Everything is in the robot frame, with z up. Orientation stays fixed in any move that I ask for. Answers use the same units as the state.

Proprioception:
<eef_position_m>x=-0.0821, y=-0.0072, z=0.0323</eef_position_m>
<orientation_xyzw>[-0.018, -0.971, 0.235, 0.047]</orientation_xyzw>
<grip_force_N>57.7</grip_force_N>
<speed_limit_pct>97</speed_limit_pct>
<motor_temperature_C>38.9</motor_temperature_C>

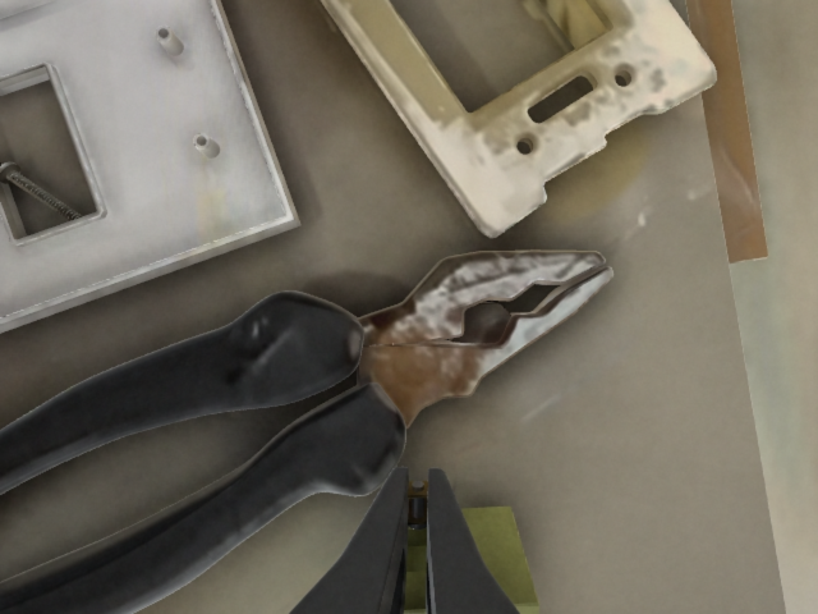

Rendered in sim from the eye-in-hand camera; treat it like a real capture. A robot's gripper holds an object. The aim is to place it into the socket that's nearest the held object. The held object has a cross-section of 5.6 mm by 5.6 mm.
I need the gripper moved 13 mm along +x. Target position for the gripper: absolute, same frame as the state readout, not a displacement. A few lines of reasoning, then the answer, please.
Now at x=-0.0821, y=-0.0072, z=0.0323
Move by x=0.0130, y=0.0000, z=0.0000
x: -0.0821 + 0.0130 = -0.0691
y: -0.0072 + 0.0000 = -0.0072
z: 0.0323 + 0.0000 = 0.0323
So: x=-0.0691, y=-0.0072, z=0.0323
